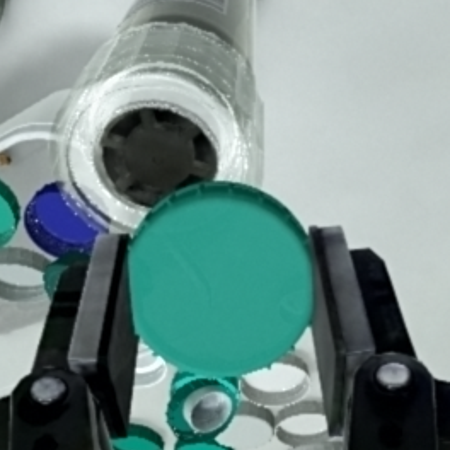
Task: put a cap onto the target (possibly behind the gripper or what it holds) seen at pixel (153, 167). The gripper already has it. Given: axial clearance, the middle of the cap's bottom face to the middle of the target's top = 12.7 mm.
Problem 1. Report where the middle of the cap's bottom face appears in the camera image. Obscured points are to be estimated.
(220, 276)
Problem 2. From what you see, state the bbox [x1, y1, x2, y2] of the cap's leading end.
[126, 180, 316, 365]
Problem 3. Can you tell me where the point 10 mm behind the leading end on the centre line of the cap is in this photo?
(219, 288)
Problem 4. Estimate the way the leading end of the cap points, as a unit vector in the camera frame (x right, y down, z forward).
[-0.01, 0.08, 1.00]
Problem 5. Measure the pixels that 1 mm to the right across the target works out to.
4.7
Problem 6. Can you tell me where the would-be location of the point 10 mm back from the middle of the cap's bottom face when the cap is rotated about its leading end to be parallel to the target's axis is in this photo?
(218, 309)
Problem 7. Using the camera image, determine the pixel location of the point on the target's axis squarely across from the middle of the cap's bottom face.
(144, 202)
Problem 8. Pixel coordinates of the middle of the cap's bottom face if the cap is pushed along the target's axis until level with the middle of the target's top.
(223, 239)
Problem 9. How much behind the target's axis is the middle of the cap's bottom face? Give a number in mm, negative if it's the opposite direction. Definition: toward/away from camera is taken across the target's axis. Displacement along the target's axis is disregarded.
+16.1
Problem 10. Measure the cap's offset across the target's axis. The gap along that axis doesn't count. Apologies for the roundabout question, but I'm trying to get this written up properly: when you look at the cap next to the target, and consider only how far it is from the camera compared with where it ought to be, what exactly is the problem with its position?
It's too far from the camera
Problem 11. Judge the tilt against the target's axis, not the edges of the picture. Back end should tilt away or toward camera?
away
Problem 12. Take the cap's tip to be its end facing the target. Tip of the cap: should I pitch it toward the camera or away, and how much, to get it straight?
Toward, 28°
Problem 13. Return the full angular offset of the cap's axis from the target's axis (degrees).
28 deg
